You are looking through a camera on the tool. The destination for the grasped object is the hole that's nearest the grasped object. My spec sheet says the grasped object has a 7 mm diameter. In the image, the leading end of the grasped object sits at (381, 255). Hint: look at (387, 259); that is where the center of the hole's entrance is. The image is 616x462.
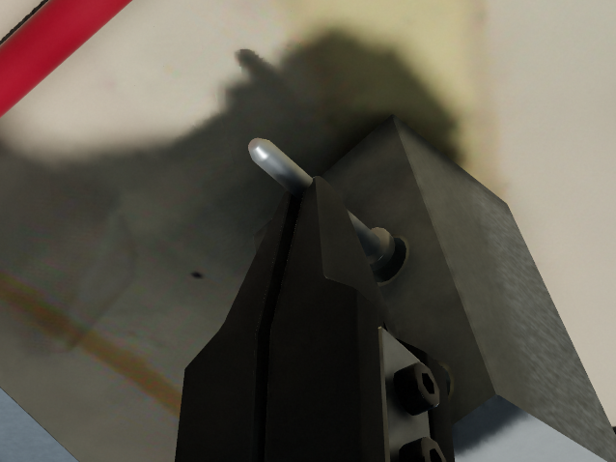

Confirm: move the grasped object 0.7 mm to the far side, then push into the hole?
No. Tilt the grasped object's tail end 6 degrees toward the bottom of the picture and 4 degrees to the far side, pivoting on its leading end. Then make that move, and push it straight in.
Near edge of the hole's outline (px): (400, 268)
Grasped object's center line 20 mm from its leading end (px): (304, 188)
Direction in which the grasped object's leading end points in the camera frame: [0.60, 0.54, 0.59]
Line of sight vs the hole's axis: 52 degrees
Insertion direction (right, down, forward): [0.69, 0.49, 0.54]
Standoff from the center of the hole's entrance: 2.2 mm
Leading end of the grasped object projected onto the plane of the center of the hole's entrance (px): (389, 260)
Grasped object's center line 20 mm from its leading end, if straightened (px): (293, 196)
